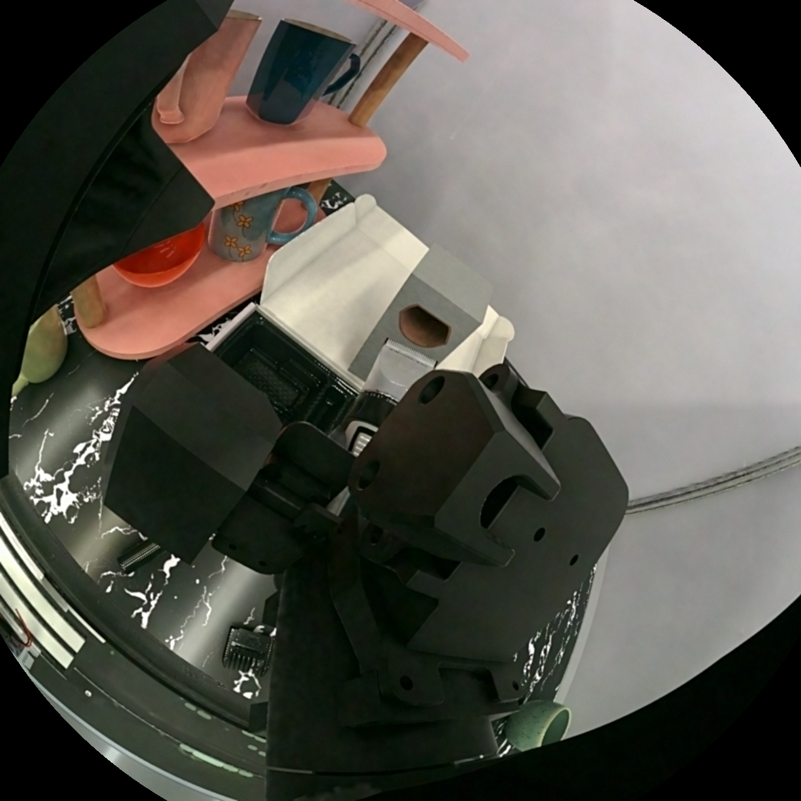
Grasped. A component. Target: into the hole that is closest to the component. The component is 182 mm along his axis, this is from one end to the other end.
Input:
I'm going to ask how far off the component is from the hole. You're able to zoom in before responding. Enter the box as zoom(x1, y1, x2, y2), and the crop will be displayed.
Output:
zoom(210, 270, 550, 610)
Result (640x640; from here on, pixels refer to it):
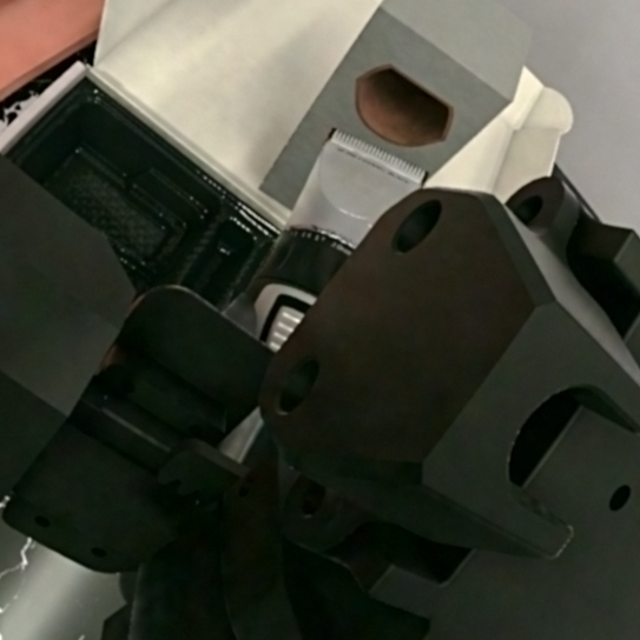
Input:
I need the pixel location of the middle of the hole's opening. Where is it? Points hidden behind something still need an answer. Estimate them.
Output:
(401, 109)
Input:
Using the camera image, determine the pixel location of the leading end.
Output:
(381, 148)
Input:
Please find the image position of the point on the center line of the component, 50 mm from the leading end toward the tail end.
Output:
(333, 246)
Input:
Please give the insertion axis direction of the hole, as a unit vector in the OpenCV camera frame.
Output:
[0.35, -0.73, 0.58]
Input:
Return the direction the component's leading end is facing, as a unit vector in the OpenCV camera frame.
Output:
[0.36, -0.77, 0.53]
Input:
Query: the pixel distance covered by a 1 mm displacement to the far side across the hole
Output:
1.7
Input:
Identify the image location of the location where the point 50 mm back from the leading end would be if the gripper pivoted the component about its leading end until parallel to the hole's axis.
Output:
(333, 241)
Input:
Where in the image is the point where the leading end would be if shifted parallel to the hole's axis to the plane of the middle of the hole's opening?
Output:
(405, 102)
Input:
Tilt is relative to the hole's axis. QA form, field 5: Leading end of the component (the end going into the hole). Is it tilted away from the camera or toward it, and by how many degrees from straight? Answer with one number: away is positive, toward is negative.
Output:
-3°
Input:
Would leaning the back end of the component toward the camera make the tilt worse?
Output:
No
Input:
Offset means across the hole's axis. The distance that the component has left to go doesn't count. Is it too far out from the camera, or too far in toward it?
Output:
Too far in toward the camera, 5 mm.
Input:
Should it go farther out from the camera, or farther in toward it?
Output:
Farther out from the camera, 5 mm.
